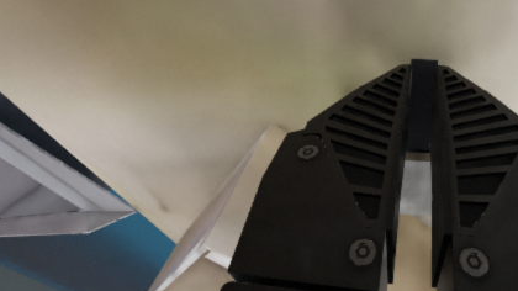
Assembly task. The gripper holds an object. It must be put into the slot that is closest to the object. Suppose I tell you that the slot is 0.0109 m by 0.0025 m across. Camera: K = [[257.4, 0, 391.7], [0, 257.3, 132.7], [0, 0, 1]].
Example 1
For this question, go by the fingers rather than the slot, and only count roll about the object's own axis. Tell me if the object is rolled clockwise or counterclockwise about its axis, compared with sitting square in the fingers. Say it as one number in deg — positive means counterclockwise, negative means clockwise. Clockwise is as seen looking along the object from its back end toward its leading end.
-9
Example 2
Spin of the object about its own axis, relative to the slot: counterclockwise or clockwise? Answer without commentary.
Clockwise
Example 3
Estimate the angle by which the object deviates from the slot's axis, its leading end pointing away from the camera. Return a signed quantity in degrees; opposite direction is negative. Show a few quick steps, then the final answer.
If it were straight, the object would be seen about 47° from end-on
It's seen about 61° from end-on
Its back end leans 61 - 47 = 14° away from the camera, so its leading end points towards the camera
=> -14
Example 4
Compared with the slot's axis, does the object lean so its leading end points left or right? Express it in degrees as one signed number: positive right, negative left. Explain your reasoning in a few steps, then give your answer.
Leading end at (418, 148)
30 mm back along its center line: (423, 80)
If it were straight, that would be at (421, 88)
The difference has a component of 0.8 px right
At about 2.7 px/mm, that's 0.8 / 2.7 = 0.3 mm
Its back end leans asin(0.3 / 30) = 1° that way, so its leading end points left
=> -1
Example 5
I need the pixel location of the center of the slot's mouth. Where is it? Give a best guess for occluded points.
(417, 150)
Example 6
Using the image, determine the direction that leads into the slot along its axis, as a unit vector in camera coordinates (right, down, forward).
[0.02, 0.77, 0.64]
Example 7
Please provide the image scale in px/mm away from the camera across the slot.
1.6
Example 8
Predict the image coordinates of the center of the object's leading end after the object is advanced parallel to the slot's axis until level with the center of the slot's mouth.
(417, 150)
